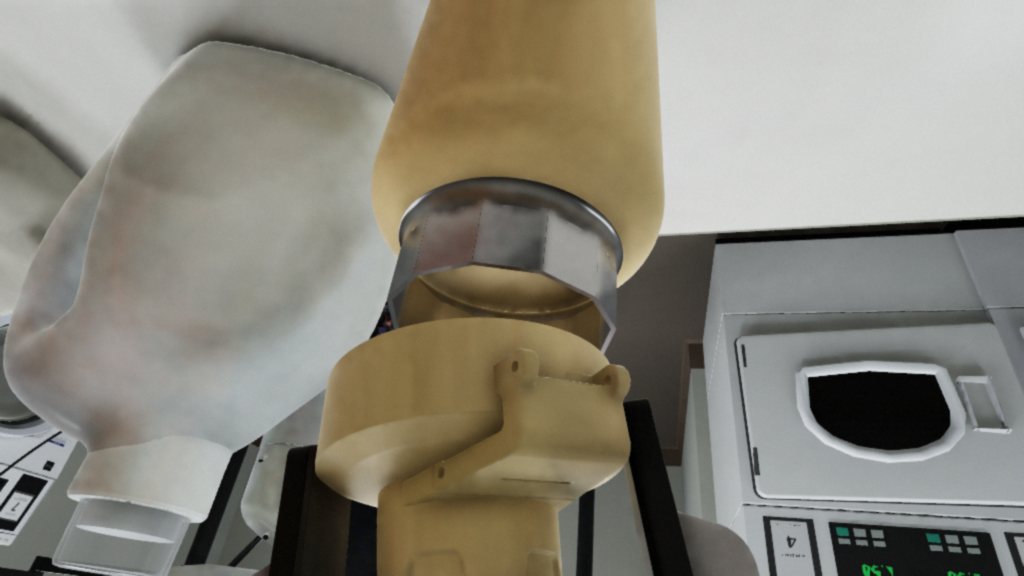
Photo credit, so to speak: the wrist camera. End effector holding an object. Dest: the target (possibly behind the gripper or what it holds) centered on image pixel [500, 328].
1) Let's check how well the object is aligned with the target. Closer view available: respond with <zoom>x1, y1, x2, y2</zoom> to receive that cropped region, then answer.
<zoom>200, 106, 670, 576</zoom>
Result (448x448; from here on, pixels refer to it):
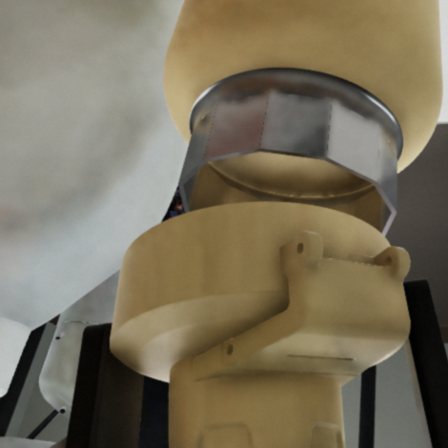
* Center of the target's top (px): (286, 212)
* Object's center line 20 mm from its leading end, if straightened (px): (248, 352)
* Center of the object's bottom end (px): (260, 273)
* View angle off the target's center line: 62°
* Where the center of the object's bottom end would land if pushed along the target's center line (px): (271, 201)
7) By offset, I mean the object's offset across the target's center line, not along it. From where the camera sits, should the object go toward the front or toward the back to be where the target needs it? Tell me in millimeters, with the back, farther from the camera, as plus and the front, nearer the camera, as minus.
+5 mm
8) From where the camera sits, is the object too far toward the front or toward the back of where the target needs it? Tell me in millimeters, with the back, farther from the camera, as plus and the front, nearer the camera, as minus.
-5 mm
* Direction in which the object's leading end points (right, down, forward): [-0.06, -0.81, 0.58]
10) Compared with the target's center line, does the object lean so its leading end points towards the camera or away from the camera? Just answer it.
Away
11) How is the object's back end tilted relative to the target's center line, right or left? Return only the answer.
Right
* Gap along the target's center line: 22 mm
